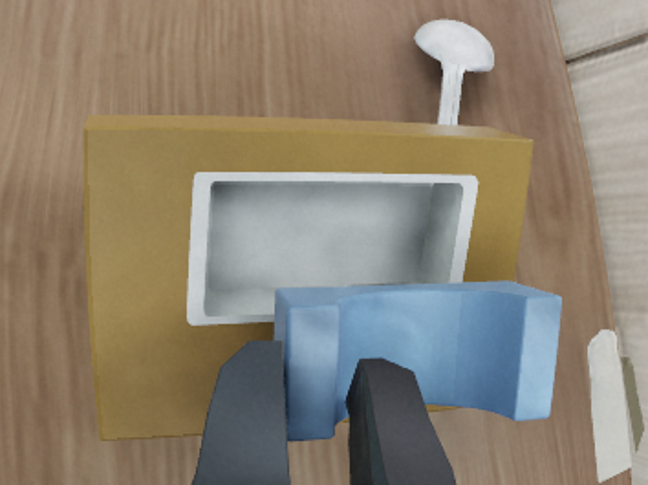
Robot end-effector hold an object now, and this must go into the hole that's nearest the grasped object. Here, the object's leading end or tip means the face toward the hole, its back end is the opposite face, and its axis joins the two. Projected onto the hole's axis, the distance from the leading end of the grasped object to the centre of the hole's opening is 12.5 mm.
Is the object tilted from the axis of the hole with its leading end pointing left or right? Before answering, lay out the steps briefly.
Leading end at [394, 340]
30 mm back along its center line: [432, 373]
If it were straight, that would be at [446, 396]
The difference has a component of 14.3 px left
At about 4.26 px/mm, that's 14.3 / 4.26 = 3.4 mm
Its back end leans asin(3.4 / 30) = 7° that way, so its leading end points right
Answer: Right
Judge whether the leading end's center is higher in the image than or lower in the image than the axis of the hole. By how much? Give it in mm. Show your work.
Leading end at [394, 340], hole at [338, 248]
Gap along the axis ≈ 12.5 mm
Pushed straight in, it lands at [377, 321]
Its miss has a component of 78.1 px down in the image
Scale that way ≈ 3.54 px/mm
Offset = 78.1 / 3.54 = 22.1 mm
Answer: Lower, 22.1 mm
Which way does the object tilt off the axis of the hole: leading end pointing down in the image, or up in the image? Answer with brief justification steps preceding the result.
Leading end at [394, 340]
30 mm back along its center line: [432, 373]
If it were straight, that would be at [446, 396]
The difference has a component of 24.6 px up in the image
At about 3.99 px/mm, that's 24.6 / 3.99 = 6.2 mm
Its back end leans asin(6.2 / 30) = 12° that way, so its leading end points down in the image
Answer: Down
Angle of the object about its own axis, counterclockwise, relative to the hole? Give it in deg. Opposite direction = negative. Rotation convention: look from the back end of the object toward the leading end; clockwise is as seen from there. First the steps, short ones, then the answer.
Across its leading end, its midline runs from [393, 394] to [395, 284]
Matched to the hole, that would run from [392, 394] to [396, 284]
So it's rolled about 1° counterclockwise
Answer: 1
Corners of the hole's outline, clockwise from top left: [206, 180], [464, 183], [449, 303], [204, 317]
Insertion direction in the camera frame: [-0.32, -0.28, 0.90]
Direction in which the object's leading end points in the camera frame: [-0.21, -0.09, 0.97]
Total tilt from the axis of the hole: 14°
